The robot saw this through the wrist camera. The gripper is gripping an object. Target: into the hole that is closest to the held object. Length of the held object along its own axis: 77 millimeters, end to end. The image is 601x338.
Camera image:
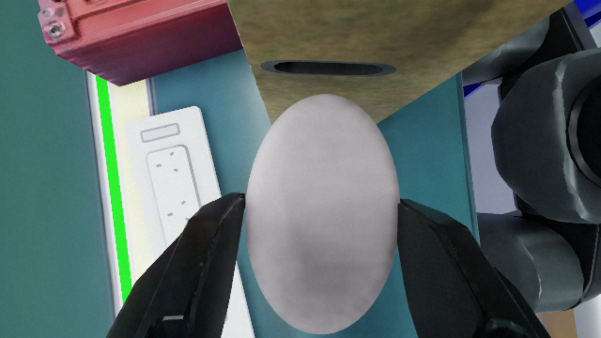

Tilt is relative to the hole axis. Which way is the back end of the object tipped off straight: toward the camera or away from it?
The back end is tipped toward the camera.
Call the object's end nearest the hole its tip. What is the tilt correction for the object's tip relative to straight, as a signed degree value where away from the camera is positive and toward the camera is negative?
-7°
